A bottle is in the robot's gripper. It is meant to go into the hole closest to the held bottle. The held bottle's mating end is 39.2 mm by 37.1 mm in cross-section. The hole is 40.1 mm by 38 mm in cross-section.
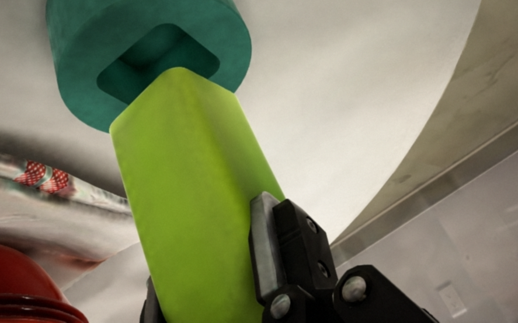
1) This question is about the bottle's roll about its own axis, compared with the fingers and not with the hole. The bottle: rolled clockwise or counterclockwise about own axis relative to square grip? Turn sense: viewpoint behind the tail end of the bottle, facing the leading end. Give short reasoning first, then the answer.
Across its leading end, its midline runs from [140, 145] to [210, 79]
Square in the fingers, that would run from [138, 144] to [212, 80]
So it's rolled about 3° counterclockwise
=> Counterclockwise
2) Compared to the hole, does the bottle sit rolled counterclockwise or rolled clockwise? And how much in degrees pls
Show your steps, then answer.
Across its leading end, its midline runs from [140, 145] to [210, 79]
Matched to the hole, that would run from [135, 143] to [214, 81]
So it's rolled about 7° counterclockwise
=> Counterclockwise, 7°
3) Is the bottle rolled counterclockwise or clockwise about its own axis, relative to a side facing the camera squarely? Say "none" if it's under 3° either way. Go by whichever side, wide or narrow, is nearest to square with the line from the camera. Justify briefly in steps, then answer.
Across its leading end, its midline runs from [140, 145] to [210, 79]
Square to the camera, that would run from [122, 132] to [224, 96]
So it's rolled about 35° counterclockwise
=> Counterclockwise
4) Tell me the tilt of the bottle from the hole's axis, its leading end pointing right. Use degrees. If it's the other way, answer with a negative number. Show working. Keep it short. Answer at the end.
Leading end at [174, 113]
50 mm back along its center line: [216, 229]
If it were straight, that would be at [214, 229]
The difference has a component of 1.6 px right
At about 3.21 px/mm, that's 1.6 / 3.21 = 0.5 mm
Its tail end leans asin(0.5 / 50) = 1° that way, so its leading end points left
=> -1
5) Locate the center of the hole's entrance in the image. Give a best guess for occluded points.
[160, 73]
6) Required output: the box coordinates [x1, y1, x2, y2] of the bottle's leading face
[100, 59, 243, 157]
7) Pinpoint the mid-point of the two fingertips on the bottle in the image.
[227, 243]
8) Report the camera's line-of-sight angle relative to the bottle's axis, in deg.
50°
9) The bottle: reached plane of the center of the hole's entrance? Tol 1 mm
No
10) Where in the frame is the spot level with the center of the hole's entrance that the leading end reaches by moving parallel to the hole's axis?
[159, 70]
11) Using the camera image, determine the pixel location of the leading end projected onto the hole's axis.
[175, 116]
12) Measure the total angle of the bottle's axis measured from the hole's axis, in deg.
1°
